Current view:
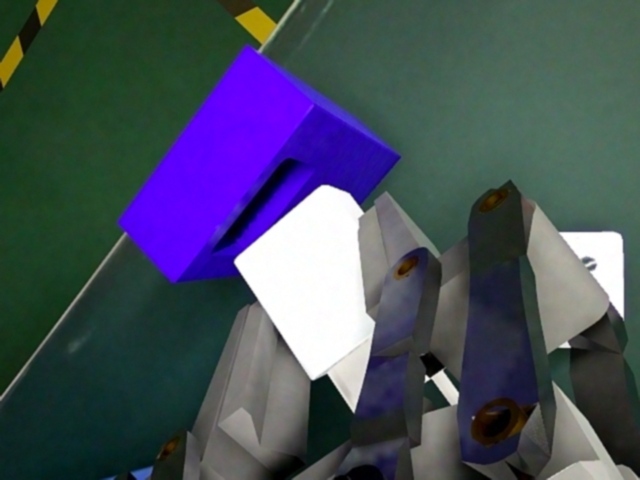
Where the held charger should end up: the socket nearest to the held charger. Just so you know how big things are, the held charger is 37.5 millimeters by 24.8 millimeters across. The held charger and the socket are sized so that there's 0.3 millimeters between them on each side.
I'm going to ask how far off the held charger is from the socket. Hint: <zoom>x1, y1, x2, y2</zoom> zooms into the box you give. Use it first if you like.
<zoom>140, 20, 450, 330</zoom>
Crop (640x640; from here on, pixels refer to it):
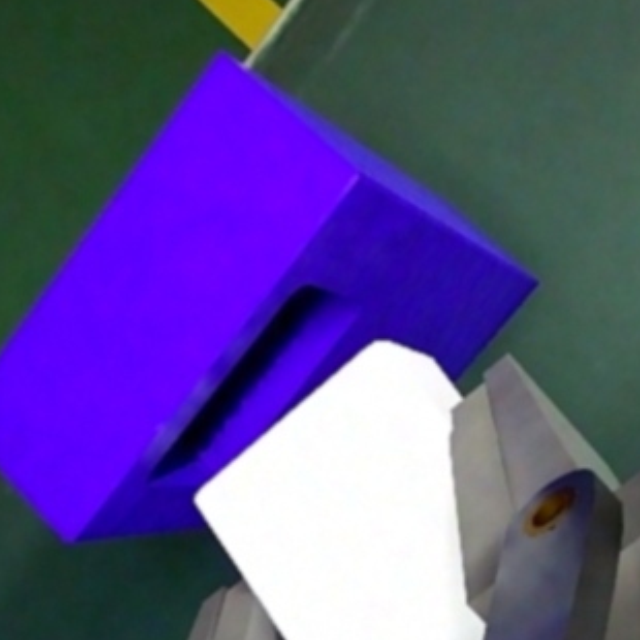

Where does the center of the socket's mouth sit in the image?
(257, 391)

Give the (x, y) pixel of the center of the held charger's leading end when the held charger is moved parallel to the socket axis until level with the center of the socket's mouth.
(273, 385)

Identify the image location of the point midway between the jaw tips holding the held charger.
(399, 539)

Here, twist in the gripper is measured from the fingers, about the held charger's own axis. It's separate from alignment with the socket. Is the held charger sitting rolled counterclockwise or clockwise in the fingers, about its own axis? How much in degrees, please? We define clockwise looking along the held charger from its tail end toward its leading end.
0°

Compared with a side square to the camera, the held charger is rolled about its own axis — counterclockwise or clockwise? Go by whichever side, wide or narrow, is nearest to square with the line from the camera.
counterclockwise

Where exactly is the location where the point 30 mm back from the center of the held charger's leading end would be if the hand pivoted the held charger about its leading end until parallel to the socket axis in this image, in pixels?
(456, 563)

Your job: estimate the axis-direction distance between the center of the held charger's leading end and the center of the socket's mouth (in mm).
9.2 mm

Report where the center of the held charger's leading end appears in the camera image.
(314, 425)

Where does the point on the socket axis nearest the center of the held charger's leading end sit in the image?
(299, 432)
